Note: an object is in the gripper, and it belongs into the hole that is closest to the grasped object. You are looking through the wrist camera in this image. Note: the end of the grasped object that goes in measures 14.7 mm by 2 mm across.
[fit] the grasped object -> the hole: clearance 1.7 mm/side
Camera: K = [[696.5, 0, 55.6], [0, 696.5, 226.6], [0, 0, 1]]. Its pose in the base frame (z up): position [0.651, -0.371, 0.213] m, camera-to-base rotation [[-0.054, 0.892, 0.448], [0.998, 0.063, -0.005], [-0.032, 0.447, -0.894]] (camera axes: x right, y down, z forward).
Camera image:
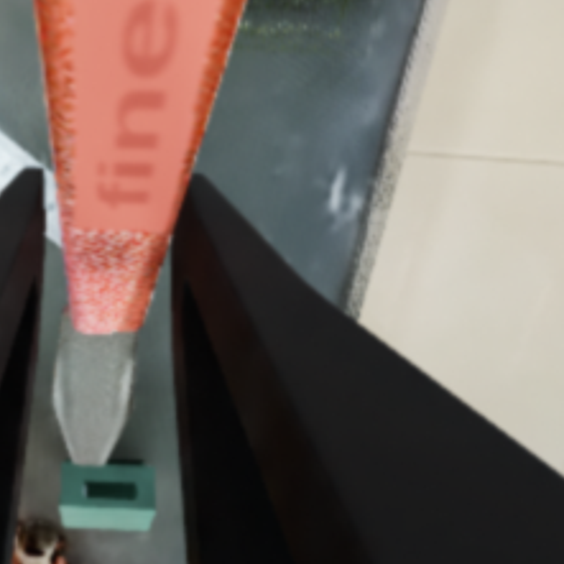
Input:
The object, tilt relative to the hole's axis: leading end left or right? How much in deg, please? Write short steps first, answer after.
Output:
Leading end at (88, 462)
50 mm back along its center line: (94, 402)
If it were straight, that would be at (87, 406)
The difference has a component of 6.5 px right
At about 4.41 px/mm, that's 6.5 / 4.41 = 1.5 mm
Its back end leans asin(1.5 / 50) = 2° that way, so its leading end points left
So: 2 degrees left
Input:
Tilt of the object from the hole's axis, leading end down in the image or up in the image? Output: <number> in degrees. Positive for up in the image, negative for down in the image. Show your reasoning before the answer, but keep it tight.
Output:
Leading end at (88, 462)
50 mm back along its center line: (94, 402)
If it were straight, that would be at (87, 406)
The difference has a component of 3.9 px up in the image
At about 4.32 px/mm, that's 3.9 / 4.32 = 0.9 mm
Its back end leans asin(0.9 / 50) = 1° that way, so its leading end points down in the image
So: -1
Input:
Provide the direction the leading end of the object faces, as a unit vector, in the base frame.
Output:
[0.87, 0.04, -0.50]
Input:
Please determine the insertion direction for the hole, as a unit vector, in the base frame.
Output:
[0.86, 0.07, -0.51]
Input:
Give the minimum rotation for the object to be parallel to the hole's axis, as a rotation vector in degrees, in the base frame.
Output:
[1, 1, 1]
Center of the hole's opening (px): (110, 490)
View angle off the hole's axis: 12 degrees
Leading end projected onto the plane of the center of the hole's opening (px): (88, 492)
